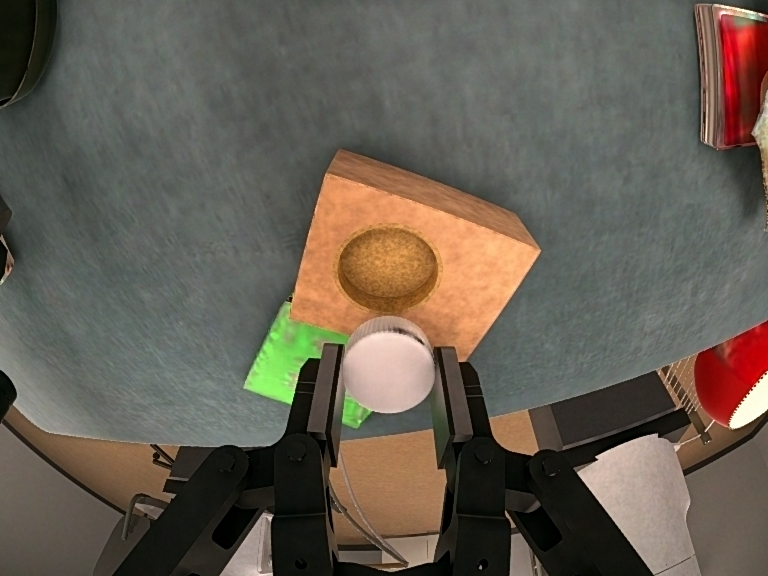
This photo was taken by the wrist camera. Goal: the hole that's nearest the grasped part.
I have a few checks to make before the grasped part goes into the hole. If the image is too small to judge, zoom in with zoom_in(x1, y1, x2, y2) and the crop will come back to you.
zoom_in(240, 150, 500, 410)
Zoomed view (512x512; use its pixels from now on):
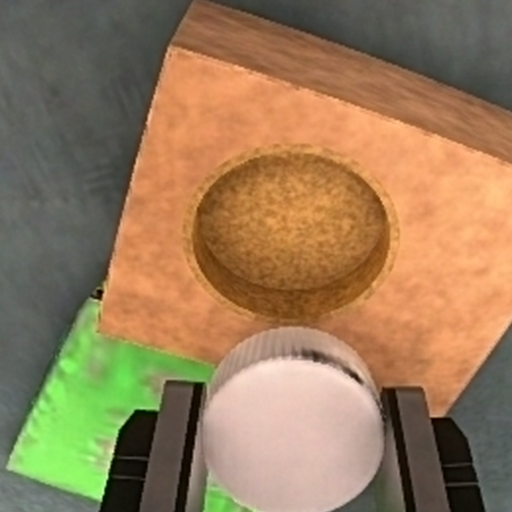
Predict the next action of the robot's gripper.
Swing the grasped part's back end 21.0 degrees away from the camera, pivoting on its leading end. Shift the grasped part 23.5 mm towards the camera. Then push it straight in.
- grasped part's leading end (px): (292, 403)
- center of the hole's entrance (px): (291, 242)
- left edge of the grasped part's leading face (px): (207, 402)
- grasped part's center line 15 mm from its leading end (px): (293, 442)
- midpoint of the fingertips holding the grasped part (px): (292, 444)
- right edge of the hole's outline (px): (390, 242)
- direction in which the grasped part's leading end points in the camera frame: [0.00, -0.26, 0.96]
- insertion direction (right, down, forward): [0.01, -0.59, 0.81]
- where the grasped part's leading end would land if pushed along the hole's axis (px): (292, 335)
